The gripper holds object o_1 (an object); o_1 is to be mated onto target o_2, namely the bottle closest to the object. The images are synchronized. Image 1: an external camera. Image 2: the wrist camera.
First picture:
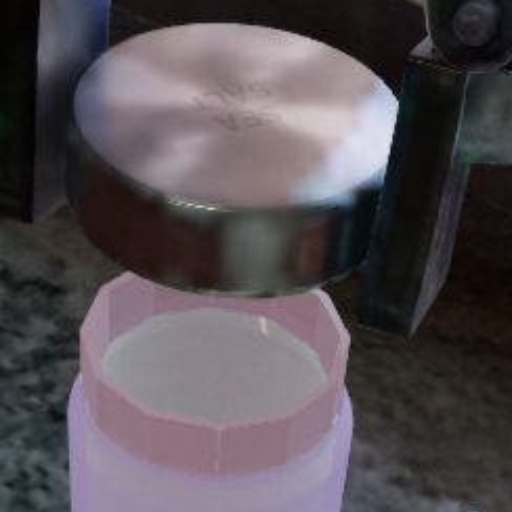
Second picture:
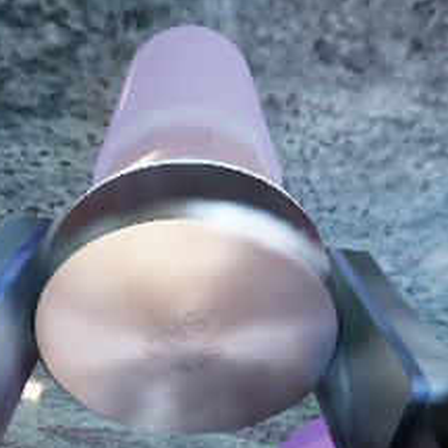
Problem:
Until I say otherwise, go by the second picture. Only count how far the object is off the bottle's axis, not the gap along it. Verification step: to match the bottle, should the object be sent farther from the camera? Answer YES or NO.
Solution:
YES
